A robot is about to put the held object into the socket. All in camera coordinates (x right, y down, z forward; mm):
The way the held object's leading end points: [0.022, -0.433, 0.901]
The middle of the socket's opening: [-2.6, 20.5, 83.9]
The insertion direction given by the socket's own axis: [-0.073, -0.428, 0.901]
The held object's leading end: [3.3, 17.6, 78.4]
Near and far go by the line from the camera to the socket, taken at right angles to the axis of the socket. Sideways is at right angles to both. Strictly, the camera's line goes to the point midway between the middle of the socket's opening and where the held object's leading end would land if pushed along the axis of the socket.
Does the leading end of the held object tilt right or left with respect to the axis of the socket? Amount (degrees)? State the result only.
5° right
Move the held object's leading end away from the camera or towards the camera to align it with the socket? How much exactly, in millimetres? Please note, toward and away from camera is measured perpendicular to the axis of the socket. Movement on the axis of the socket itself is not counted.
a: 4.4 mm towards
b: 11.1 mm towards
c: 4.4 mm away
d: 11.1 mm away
c
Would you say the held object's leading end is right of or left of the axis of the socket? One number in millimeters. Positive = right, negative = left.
6.0
